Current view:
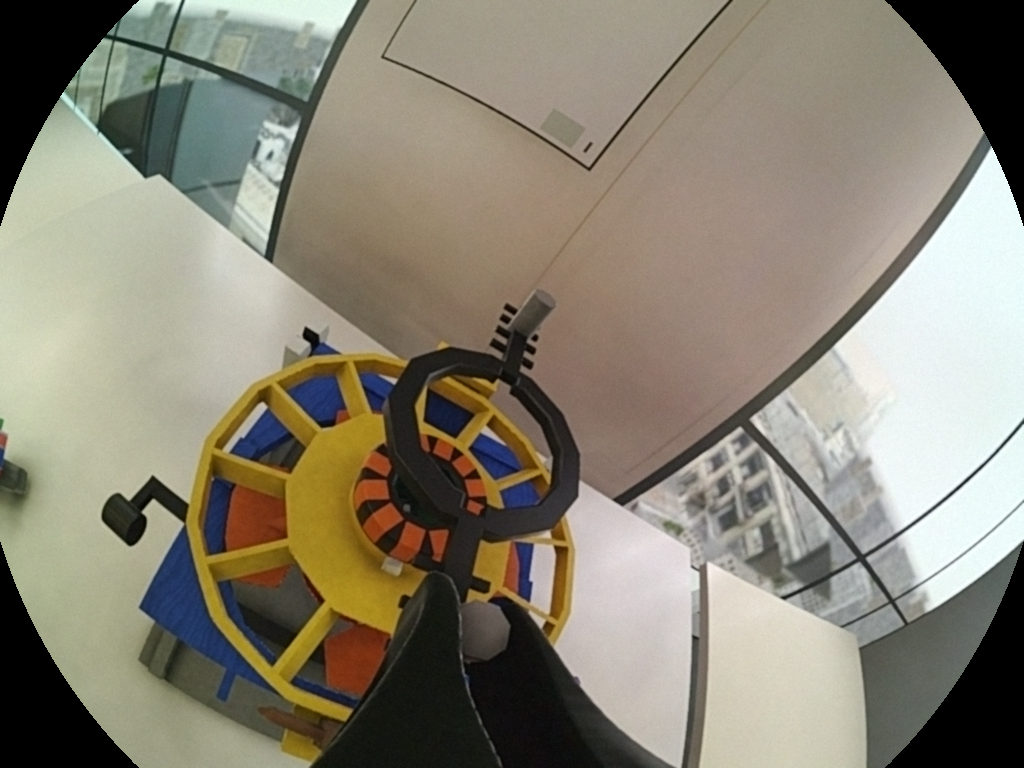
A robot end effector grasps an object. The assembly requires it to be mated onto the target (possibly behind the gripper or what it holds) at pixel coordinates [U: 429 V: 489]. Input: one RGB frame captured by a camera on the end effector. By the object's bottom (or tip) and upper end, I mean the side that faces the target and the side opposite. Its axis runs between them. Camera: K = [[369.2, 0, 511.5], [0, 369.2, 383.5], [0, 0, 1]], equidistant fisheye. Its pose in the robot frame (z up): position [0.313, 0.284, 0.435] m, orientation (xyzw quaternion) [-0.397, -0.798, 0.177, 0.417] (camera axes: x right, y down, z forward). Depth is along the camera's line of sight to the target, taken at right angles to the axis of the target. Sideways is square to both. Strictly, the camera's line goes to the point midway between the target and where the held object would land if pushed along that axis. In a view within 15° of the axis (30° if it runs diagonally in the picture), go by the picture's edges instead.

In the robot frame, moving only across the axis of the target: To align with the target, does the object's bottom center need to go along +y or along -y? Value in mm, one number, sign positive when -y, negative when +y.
5
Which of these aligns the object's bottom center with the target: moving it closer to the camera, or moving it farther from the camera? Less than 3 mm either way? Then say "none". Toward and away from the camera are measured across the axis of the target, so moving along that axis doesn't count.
Closer
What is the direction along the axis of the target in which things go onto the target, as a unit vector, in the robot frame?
[0.00, 0.00, -1.00]
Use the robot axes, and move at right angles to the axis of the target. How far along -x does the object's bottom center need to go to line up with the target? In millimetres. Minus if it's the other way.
-12
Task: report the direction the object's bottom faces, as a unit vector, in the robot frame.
[-0.01, -0.01, -1.00]
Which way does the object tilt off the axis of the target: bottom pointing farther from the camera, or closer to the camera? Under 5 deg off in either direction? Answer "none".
none
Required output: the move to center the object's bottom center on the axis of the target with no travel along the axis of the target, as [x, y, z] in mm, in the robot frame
[12.3, -5.1, 0.0]
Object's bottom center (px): [486, 440]
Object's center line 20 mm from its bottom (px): [511, 412]
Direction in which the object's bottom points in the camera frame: [-0.53, 0.61, 0.59]
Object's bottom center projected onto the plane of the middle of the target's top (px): [450, 478]
